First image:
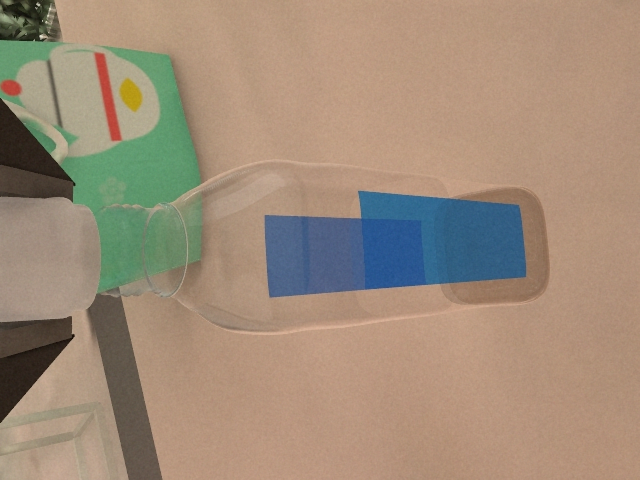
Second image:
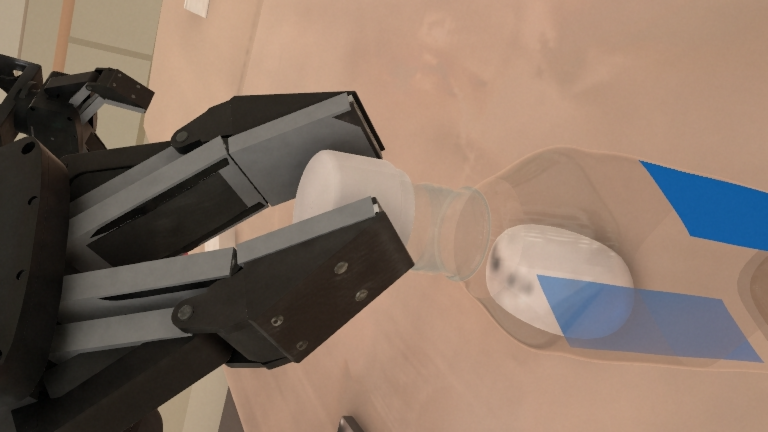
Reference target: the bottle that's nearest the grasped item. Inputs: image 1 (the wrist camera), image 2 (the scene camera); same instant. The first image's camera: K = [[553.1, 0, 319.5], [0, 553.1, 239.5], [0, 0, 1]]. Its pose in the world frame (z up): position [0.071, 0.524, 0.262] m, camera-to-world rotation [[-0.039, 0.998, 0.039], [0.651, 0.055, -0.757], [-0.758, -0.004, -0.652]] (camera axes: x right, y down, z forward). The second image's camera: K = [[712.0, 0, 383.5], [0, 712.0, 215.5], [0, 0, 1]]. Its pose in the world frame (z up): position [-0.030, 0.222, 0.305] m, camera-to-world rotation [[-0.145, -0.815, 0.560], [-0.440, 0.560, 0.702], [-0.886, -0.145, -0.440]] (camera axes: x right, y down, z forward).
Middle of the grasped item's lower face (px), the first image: [83, 257]
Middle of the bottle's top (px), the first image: [110, 250]
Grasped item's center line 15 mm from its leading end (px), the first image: [22, 258]
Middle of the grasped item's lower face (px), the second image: [390, 218]
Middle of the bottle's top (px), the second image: [414, 226]
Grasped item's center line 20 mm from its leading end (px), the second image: [326, 207]
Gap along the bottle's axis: 8 mm
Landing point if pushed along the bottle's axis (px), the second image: [413, 222]
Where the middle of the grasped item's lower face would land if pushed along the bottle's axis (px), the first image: [110, 256]
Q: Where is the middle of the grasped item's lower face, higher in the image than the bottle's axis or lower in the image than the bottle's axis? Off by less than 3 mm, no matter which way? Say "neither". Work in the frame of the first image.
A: neither
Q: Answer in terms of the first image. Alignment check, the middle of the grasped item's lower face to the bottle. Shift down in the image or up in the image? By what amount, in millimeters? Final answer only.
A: Up, 2 mm
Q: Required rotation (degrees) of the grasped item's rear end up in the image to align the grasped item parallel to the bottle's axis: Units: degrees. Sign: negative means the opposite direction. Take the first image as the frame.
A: 0
